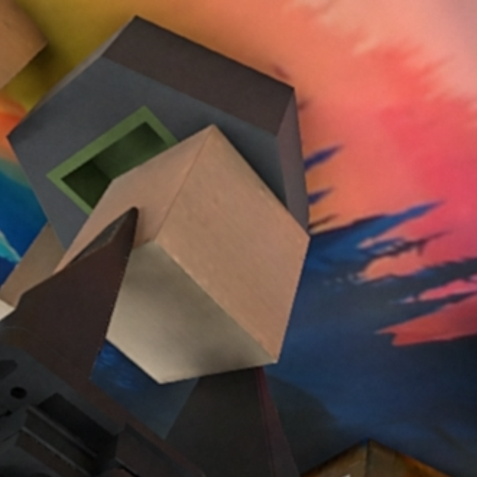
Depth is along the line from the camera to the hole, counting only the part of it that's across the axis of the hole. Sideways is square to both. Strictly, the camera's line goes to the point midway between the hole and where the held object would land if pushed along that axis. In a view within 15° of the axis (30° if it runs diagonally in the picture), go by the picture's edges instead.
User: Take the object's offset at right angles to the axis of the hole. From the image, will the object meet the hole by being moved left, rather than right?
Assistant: Yes
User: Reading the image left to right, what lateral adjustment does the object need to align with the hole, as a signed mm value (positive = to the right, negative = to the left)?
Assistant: -22 mm
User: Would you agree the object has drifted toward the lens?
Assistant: Yes
